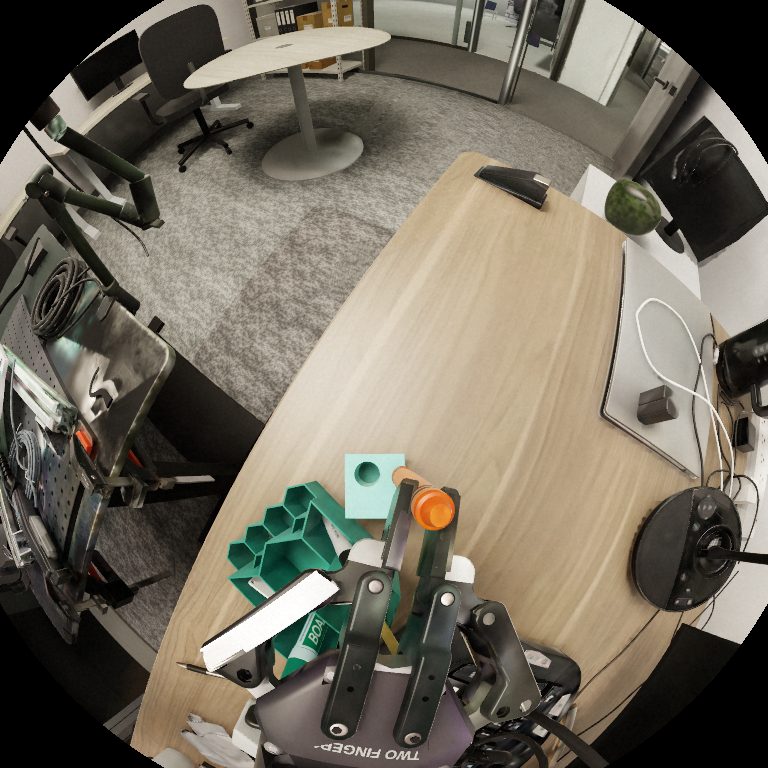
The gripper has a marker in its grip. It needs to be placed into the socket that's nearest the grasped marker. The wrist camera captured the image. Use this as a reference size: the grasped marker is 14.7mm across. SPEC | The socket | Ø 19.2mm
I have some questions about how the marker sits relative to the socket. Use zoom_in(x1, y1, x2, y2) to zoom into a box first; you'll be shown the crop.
zoom_in(330, 390, 470, 530)
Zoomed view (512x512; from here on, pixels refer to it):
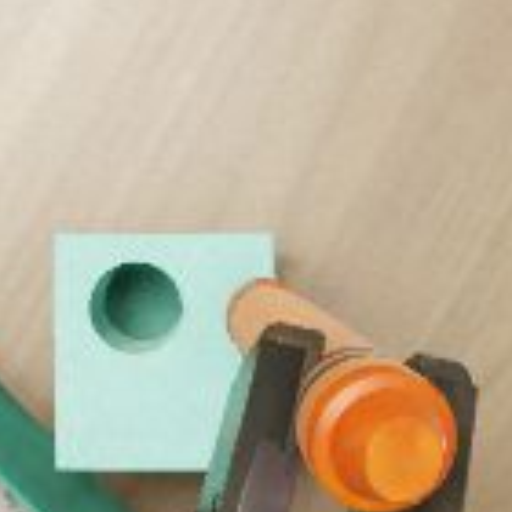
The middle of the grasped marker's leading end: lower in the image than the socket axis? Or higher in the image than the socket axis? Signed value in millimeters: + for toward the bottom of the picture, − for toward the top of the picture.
+1
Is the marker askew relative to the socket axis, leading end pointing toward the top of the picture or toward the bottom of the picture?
Up
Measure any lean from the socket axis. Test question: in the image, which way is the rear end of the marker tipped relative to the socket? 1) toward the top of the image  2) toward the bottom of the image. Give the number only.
2
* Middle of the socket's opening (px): [135, 308]
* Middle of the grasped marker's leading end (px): [262, 314]
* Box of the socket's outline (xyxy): [88, 261, 182, 354]
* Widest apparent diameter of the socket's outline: 94 px
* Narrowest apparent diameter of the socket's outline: 92 px
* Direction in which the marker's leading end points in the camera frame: [-0.05, 0.18, 0.98]
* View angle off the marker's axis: 9°
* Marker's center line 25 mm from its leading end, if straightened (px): [270, 322]
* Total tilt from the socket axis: 5°
